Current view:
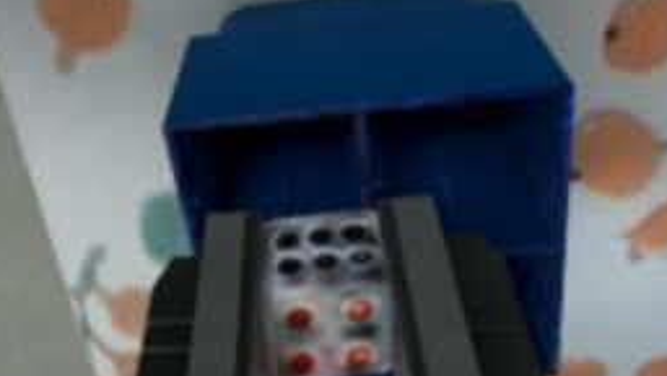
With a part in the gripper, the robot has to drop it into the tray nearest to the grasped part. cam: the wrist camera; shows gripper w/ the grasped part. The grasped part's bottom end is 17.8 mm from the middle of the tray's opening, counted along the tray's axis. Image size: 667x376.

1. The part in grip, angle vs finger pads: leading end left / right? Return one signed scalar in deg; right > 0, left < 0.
0

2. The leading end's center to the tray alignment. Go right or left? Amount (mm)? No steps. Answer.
Left, 7 mm

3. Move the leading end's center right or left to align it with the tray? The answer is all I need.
Left

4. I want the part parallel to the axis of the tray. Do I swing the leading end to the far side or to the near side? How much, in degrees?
0°

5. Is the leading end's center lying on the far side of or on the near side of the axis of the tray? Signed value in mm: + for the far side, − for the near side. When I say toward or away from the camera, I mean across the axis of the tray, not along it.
-2
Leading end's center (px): (323, 257)
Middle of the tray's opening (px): (275, 199)
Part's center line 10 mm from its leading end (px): (325, 306)
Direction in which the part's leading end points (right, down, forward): [0.06, -0.54, 0.84]
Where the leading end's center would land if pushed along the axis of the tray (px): (319, 187)
